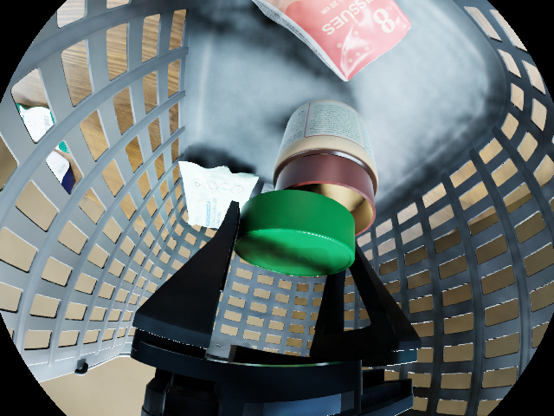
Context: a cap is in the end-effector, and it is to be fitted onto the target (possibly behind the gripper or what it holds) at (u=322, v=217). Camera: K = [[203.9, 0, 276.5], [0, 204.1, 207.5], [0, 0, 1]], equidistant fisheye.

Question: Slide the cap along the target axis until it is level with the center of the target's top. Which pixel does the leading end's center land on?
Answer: (297, 221)
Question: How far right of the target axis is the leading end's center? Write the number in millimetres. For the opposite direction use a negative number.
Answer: -14
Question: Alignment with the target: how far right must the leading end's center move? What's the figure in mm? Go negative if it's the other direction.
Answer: 14
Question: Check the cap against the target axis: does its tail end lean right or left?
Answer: right
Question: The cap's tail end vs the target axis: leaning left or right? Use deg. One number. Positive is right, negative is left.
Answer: 2
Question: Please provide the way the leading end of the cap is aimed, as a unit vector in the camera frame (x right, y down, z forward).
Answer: [0.15, -0.82, 0.55]
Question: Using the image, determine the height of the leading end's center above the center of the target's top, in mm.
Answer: 4
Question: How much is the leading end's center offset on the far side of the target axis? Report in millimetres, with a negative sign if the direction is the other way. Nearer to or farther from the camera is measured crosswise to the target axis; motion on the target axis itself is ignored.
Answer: 8
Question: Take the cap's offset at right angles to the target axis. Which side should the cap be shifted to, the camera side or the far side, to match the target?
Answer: The camera side, 8 mm.
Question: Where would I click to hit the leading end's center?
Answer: (296, 226)
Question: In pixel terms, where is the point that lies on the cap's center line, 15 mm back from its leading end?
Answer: (293, 250)
